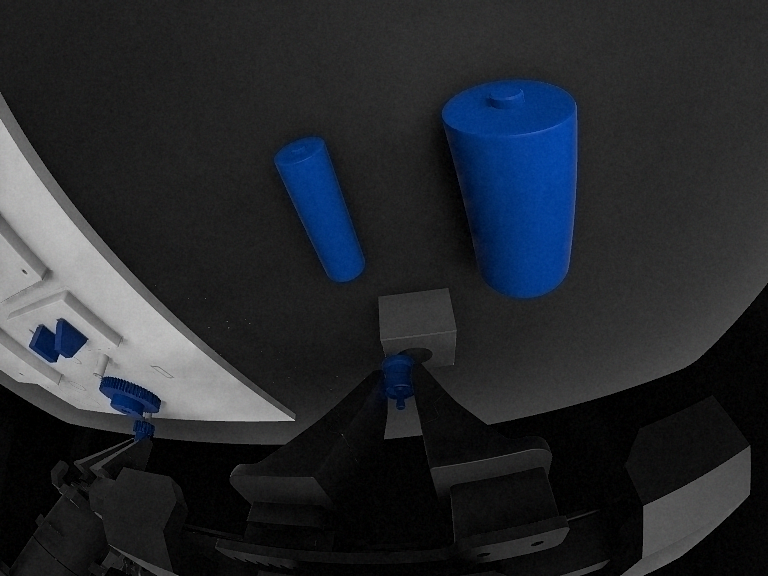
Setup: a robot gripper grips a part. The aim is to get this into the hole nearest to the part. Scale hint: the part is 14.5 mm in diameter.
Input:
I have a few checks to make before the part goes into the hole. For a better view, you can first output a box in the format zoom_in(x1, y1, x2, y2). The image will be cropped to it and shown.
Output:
zoom_in(340, 320, 450, 430)
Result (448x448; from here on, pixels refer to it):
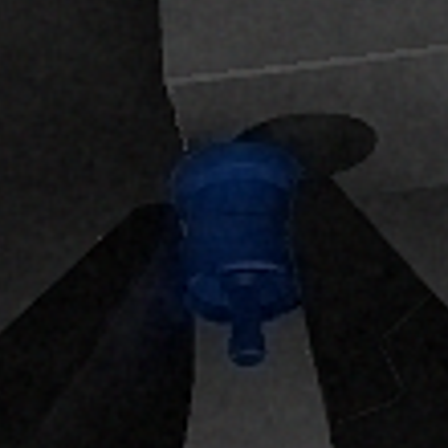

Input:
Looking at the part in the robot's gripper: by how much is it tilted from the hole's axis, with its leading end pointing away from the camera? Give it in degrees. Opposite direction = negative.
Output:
8

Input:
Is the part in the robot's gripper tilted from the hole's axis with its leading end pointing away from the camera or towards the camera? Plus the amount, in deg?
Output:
Away, 8°

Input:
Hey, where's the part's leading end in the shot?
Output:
(236, 176)

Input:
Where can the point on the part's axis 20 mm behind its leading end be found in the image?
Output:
(247, 339)

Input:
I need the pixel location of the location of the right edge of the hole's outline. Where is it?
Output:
(377, 140)

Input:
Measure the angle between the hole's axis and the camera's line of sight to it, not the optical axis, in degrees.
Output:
63°

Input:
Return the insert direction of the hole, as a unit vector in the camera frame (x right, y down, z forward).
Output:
[-0.04, -0.78, 0.63]

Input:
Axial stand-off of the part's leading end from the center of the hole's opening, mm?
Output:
3.6 mm

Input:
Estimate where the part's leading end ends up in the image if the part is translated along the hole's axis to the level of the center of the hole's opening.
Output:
(234, 147)

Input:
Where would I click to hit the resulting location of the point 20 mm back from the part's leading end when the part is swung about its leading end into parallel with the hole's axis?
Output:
(249, 349)

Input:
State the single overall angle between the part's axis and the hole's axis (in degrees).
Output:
8°
